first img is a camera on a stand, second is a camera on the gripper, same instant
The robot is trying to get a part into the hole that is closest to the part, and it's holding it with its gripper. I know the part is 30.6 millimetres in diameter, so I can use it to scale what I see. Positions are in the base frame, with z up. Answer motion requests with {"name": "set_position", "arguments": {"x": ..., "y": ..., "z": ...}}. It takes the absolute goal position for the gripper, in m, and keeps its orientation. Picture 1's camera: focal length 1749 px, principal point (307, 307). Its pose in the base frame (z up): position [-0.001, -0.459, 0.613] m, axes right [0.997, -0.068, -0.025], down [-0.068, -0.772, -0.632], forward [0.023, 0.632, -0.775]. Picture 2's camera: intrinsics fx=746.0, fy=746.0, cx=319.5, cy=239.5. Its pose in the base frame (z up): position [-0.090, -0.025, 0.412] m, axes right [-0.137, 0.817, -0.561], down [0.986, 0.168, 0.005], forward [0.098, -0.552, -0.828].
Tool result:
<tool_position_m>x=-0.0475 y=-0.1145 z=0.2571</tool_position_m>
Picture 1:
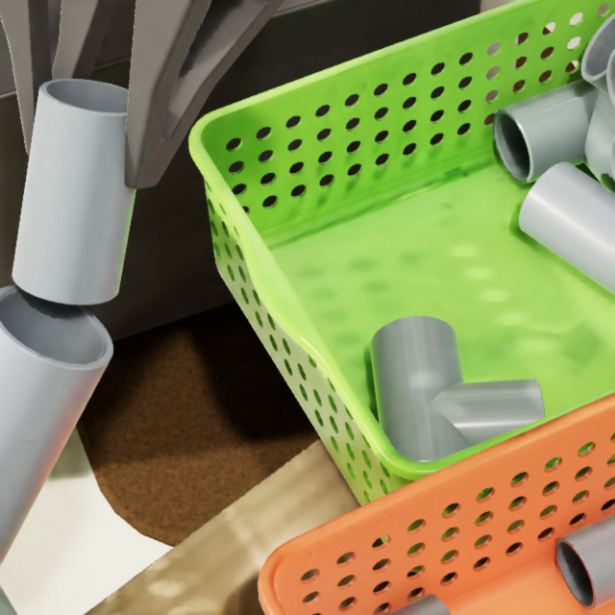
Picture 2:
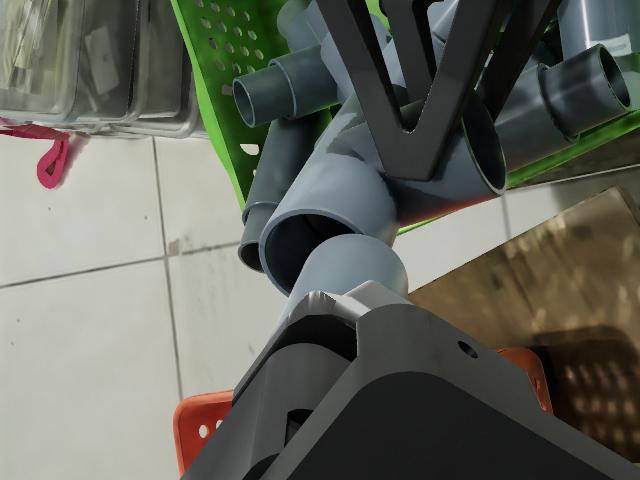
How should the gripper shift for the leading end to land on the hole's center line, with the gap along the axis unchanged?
{"name": "set_position", "arguments": {"x": -0.0476, "y": -0.1266, "z": 0.2616}}
